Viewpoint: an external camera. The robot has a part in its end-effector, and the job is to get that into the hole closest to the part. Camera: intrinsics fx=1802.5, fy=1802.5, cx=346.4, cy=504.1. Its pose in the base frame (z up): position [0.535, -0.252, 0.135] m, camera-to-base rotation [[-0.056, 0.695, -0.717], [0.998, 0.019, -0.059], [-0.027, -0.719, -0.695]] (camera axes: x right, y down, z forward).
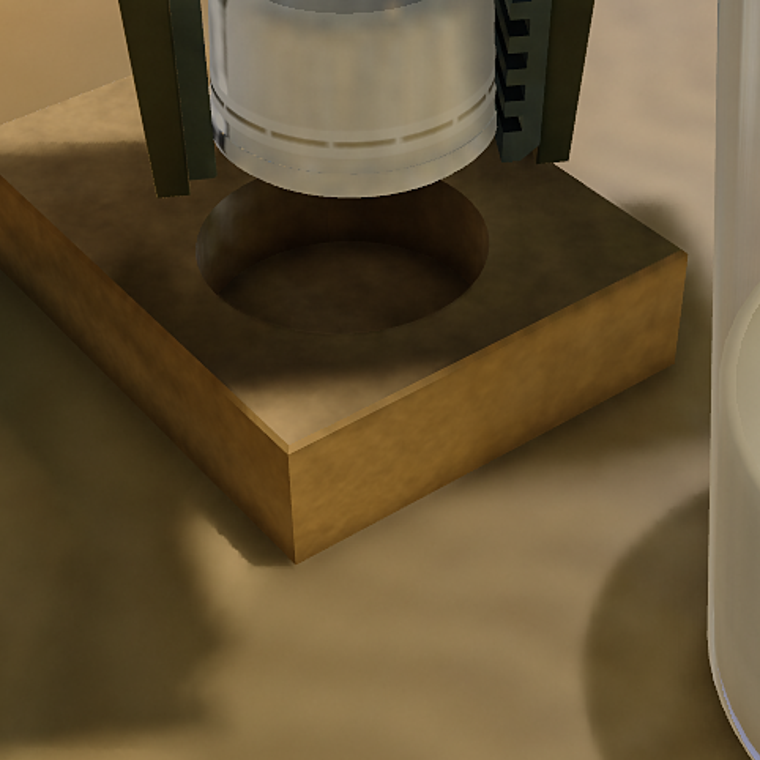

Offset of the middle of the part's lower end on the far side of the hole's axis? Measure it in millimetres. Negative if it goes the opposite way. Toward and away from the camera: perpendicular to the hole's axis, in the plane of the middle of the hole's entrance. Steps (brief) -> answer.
Leading end at (354, 120), hole at (342, 241)
Gap along the axis ≈ 11.9 mm
Pushed straight in, it lands at (356, 210)
Its miss has a component of 30.8 px away from the camera
Scale that way ≈ 5.16 px/mm
Offset = 30.8 / 5.16 = 6.0 mm
Answer: 6.0

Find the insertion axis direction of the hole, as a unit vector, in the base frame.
[0.00, 0.00, -1.00]

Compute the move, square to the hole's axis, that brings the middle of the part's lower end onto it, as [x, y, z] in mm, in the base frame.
[6.1, -1.3, 0.0]

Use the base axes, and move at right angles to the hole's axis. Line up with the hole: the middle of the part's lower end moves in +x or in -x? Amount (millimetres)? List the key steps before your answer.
Move right ≈ -1.8 mm, along [-0.07, 1.00, 0.00]
Move away from the camera ≈ -6.0 mm, along [-1.00, -0.07, 0.00]
x: -1.8 × -0.07 + -6.0 × -1.0 = 6.1 mm
Answer: +x, 6.1 mm

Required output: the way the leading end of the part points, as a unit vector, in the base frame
[0.01, 0.00, -1.00]

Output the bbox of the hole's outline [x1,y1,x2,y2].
[196, 160, 489, 333]

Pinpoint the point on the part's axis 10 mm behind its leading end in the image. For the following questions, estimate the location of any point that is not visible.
(352, 38)

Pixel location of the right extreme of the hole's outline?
(489, 237)

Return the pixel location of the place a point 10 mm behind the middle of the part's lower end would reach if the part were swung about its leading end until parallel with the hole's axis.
(352, 38)

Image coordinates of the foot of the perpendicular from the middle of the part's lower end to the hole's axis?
(339, 150)
